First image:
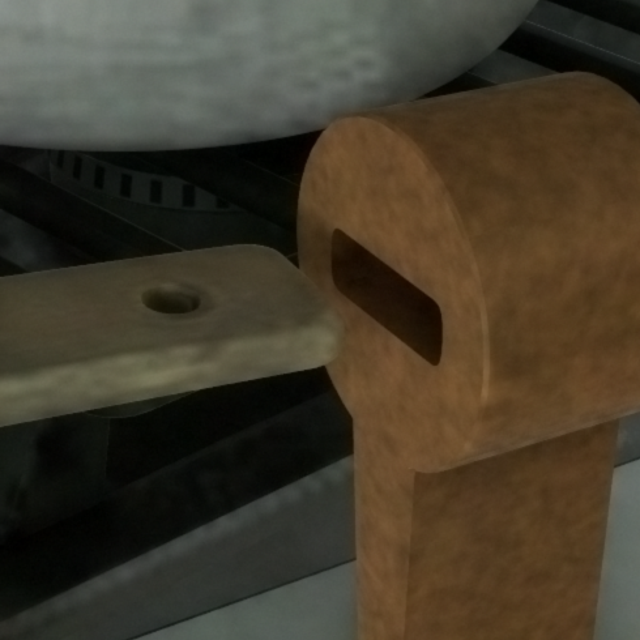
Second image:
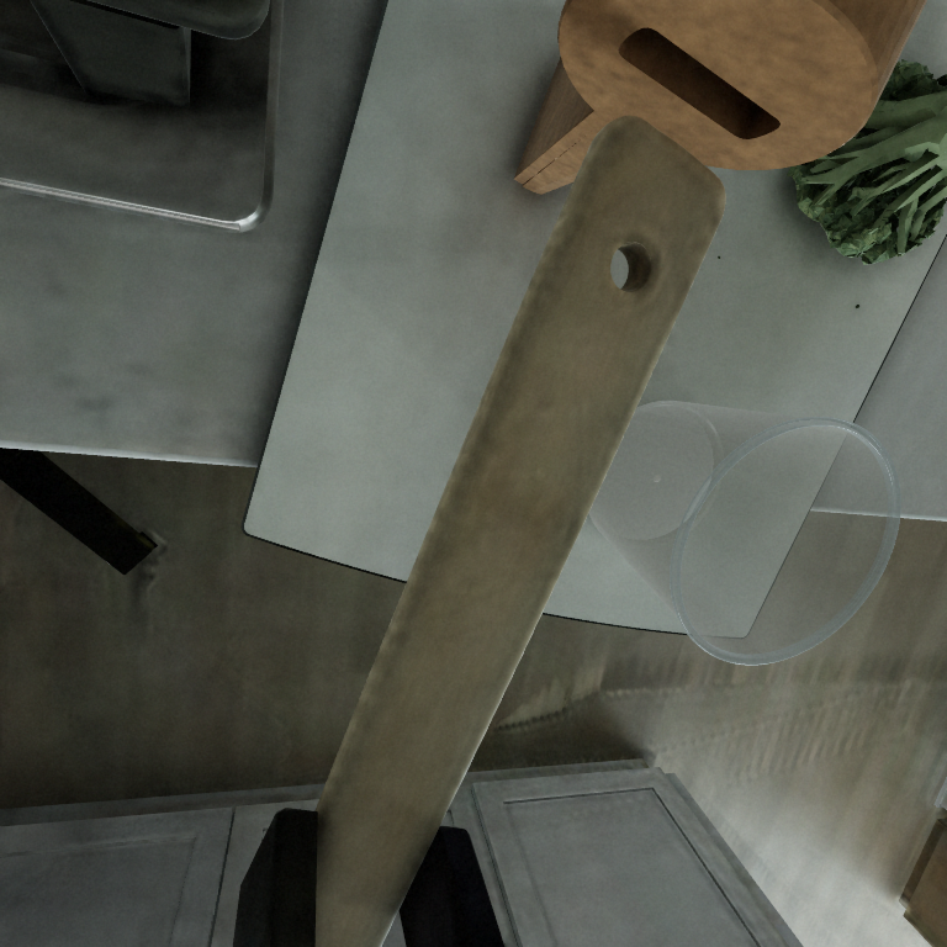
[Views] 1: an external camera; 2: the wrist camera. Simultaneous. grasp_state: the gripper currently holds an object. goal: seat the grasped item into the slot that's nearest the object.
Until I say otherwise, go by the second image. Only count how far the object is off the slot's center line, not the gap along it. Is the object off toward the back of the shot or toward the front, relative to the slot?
Toward the front
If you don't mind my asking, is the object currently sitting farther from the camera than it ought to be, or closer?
closer
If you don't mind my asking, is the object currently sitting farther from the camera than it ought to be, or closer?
closer
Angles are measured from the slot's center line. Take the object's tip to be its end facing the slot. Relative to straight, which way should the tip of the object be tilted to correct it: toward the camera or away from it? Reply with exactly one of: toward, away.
toward
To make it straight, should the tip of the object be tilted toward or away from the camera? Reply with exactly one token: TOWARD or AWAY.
TOWARD
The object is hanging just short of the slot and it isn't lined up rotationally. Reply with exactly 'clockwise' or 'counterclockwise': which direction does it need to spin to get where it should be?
counterclockwise
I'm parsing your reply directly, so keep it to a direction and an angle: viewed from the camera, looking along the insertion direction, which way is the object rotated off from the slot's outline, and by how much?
clockwise 3.1°
